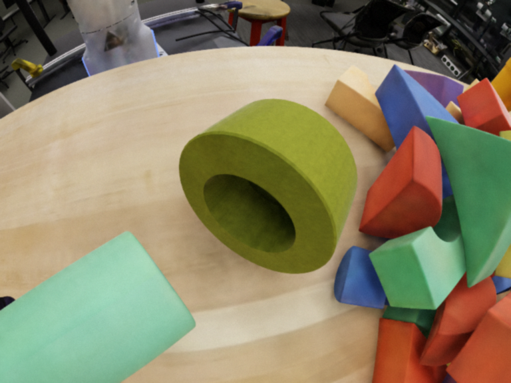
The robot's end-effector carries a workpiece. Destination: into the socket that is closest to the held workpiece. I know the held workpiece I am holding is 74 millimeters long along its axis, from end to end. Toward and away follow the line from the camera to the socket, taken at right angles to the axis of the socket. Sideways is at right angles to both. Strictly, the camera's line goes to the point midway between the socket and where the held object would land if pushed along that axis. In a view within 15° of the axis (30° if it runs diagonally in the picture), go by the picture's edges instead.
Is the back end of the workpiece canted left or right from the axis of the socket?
Left
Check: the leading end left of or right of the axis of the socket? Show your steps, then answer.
Leading end at (159, 279), socket at (245, 217)
Gap along the axis ≈ 36.7 mm
Pushed straight in, it lands at (226, 205)
Its miss has a component of 22.1 px left
Scale that way ≈ 2.68 px/mm
Offset = 22.1 / 2.68 = 8.2 mm
=> Left
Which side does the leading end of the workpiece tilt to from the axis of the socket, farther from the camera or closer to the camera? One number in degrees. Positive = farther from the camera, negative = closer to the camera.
2
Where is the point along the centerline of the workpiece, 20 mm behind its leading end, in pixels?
(109, 313)
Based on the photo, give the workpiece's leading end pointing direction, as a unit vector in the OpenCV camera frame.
[0.65, -0.43, 0.63]
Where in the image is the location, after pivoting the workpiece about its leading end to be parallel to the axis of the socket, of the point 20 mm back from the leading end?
(119, 324)
